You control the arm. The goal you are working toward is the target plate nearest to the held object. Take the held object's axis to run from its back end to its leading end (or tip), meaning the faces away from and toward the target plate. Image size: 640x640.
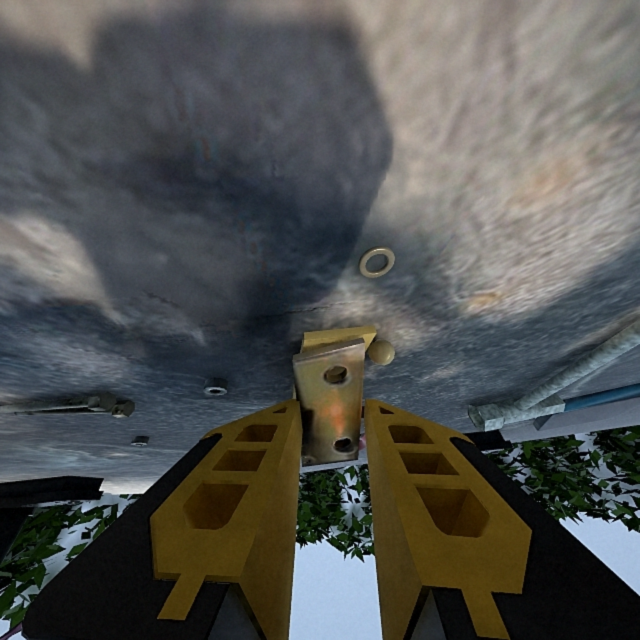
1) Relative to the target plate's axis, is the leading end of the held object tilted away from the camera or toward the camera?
away

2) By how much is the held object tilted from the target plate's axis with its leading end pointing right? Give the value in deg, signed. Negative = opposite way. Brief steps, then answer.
Leading end at (328,408)
10 mm back along its center line: (329,428)
If it were straight, that would be at (331,433)
The difference has a component of 1.0 px left
At about 2.5 px/mm, that's 1.0 / 2.5 = 0.4 mm
Its back end leans asin(0.4 / 10) = 2° that way, so its leading end points right
=> 2

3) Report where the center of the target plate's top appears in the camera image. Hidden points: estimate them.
(324,375)

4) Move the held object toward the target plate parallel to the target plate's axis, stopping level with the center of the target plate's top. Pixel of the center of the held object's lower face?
(324,375)

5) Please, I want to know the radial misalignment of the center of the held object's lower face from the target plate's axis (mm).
0.4 mm
